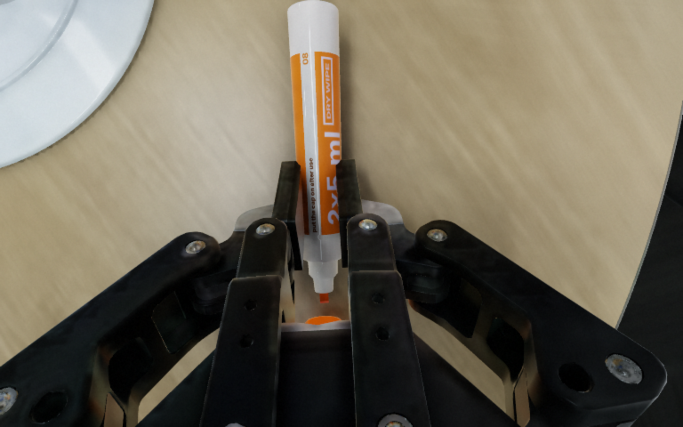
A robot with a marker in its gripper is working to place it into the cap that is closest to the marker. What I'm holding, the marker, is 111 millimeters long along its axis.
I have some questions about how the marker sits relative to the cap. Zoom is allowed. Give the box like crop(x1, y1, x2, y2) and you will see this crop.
crop(250, 220, 390, 360)
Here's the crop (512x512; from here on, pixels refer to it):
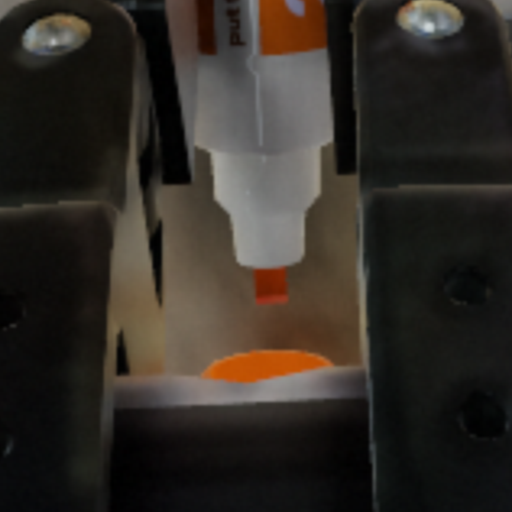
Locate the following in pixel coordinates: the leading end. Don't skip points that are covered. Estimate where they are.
x=272, y=307
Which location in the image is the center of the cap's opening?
x=268, y=369
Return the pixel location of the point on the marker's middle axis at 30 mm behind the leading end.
x=261, y=36
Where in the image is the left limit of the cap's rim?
x=210, y=372
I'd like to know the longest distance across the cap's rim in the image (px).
115 px
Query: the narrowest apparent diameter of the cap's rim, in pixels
35 px
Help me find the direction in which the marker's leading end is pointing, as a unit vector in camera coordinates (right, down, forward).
[0.03, 0.99, 0.11]
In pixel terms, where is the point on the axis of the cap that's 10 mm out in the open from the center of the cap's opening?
x=266, y=280
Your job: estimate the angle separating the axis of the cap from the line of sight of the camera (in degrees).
72.8°
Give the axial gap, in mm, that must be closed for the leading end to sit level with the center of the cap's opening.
8 mm
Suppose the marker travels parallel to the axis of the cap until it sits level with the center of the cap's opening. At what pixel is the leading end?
x=274, y=378
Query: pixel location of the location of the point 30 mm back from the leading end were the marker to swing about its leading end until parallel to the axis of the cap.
x=262, y=33
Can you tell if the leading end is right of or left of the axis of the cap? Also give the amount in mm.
right, 1 mm
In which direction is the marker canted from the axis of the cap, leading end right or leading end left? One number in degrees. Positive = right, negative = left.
0.3
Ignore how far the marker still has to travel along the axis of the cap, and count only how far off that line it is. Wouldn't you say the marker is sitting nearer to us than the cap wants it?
Yes
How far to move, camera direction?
3 mm away from the camera.
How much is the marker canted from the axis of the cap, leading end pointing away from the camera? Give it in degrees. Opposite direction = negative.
4.9
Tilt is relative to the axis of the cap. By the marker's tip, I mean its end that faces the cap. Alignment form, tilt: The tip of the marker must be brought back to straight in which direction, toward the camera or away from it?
The tip must be brought back 4.9° toward the camera.
